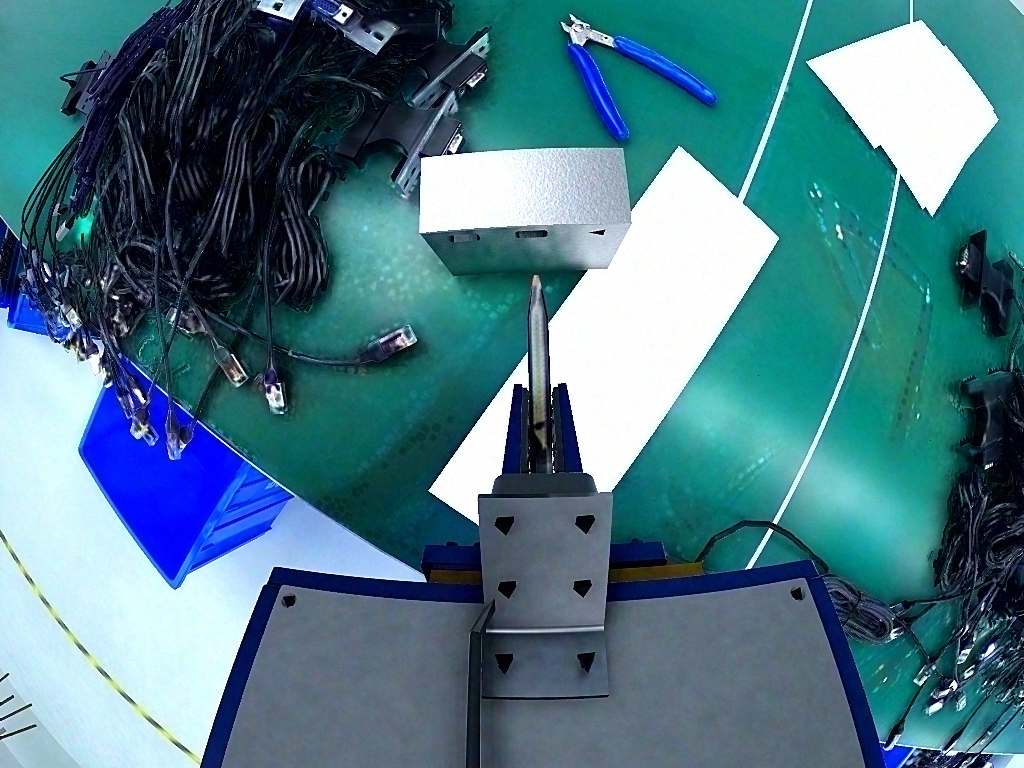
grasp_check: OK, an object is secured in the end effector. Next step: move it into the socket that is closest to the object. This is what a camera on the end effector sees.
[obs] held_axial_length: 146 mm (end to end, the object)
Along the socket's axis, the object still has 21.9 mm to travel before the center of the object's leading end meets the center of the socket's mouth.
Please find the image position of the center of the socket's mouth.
(531, 234)
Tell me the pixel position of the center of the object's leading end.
(536, 275)
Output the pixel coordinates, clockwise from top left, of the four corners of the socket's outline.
(514, 231), (547, 230), (547, 237), (515, 238)
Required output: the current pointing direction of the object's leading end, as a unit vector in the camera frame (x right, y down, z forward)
[-0.03, -1.00, 0.02]
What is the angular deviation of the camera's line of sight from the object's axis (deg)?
76
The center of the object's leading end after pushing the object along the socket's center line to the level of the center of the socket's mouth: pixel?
(534, 231)
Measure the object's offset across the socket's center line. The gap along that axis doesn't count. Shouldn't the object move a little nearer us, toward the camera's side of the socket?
No
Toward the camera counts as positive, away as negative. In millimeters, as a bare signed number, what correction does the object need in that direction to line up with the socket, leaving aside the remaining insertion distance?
-4.2
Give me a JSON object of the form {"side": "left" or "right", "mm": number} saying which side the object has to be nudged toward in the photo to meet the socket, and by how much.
{"side": "left", "mm": 1.5}
